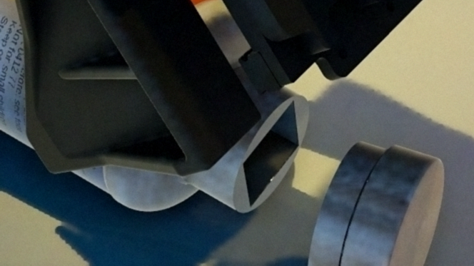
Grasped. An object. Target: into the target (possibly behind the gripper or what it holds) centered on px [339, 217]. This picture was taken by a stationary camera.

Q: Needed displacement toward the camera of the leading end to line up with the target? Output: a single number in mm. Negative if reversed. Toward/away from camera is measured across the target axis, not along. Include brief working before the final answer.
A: Leading end at (271, 154), target at (339, 217)
Gap along the axis ≈ 24.2 mm
Pushed straight in, it lands at (364, 184)
Its miss has a component of 13.8 px away from the camera
Scale that way ≈ 1.04 px/mm
Offset = 13.8 / 1.04 = 13.3 mm
Answer: +13.3

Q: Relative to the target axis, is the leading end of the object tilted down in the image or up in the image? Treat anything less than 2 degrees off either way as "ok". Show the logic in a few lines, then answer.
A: Leading end at (271, 154)
50 mm back along its center line: (108, 63)
If it were straight, that would be at (89, 95)
The difference has a component of 37.1 px up in the image
At about 4.0 px/mm, that's 37.1 / 4.0 = 9.3 mm
Its back end leans asin(9.3 / 50) = 11° that way, so its leading end points down in the image
Answer: down

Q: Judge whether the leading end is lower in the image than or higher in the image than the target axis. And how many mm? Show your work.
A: Leading end at (271, 154), target at (339, 217)
Gap along the axis ≈ 24.2 mm
Pushed straight in, it lands at (364, 184)
Its miss has a component of 39.1 px up in the image
Scale that way ≈ 4.28 px/mm
Offset = 39.1 / 4.28 = 9.1 mm
Answer: higher, 9.1 mm

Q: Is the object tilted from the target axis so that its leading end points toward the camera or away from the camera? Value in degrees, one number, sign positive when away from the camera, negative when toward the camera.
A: -3

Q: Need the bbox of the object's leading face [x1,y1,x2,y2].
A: [233, 95, 309, 212]

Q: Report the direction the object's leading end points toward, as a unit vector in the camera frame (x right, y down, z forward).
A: [0.84, 0.44, -0.33]
